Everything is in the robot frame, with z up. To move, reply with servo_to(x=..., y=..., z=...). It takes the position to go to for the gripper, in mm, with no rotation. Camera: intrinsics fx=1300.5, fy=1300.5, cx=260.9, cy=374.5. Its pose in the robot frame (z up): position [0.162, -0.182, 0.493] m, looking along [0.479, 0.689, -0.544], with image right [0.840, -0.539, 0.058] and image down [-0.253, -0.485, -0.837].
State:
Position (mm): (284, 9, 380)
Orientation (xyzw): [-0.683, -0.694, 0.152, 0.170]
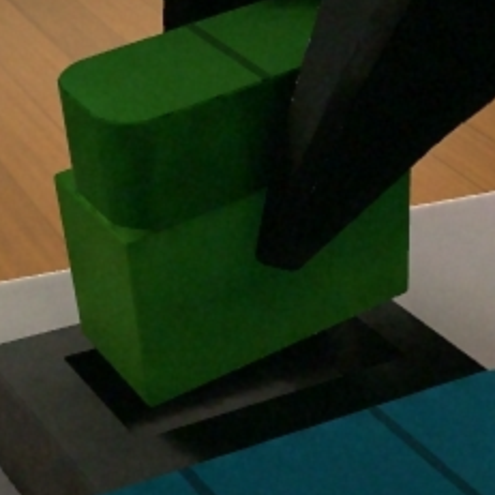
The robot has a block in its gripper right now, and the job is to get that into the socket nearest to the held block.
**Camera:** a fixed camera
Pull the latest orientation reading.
[-0.683, -0.694, 0.152, 0.170]
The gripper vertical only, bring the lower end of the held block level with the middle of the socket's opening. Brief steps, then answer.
Now at (284, 9, 380)
Move by (0, 0, -12)
x: 284 + 0 = 284
y: 9 + 0 = 9
z: 380 - 12 = 368
Answer: servo_to(x=284, y=9, z=368)
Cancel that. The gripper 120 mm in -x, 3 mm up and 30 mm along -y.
servo_to(x=164, y=-21, z=383)
